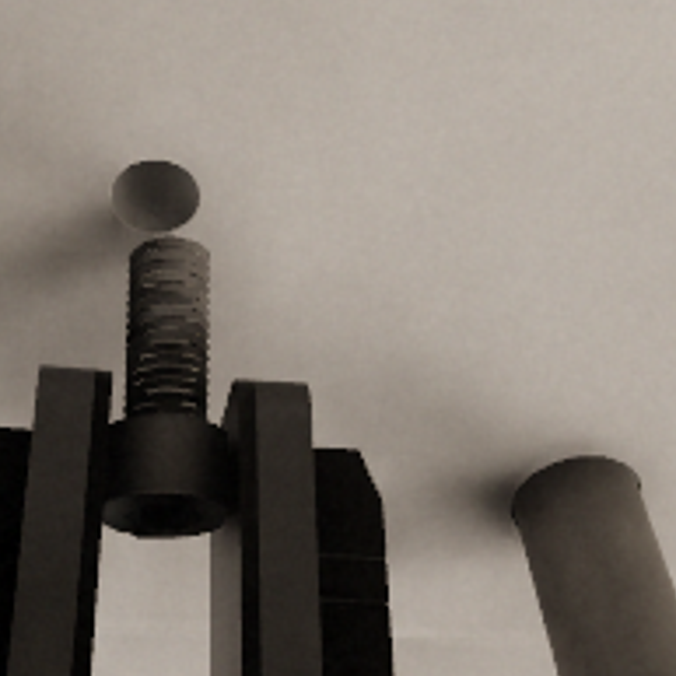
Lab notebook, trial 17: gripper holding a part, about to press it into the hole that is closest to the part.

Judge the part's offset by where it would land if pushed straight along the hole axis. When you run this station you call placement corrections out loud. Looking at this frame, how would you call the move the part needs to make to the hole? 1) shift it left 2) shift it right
1
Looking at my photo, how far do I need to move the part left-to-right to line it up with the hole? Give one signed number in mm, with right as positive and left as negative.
-1.4 mm
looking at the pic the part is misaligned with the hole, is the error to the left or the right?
to the right
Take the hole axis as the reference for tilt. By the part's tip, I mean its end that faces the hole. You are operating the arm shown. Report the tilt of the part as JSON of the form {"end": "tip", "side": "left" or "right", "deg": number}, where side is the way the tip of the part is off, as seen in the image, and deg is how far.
{"end": "tip", "side": "right", "deg": 3}
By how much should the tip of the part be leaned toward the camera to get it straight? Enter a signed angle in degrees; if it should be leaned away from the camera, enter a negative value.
-21°
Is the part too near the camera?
No
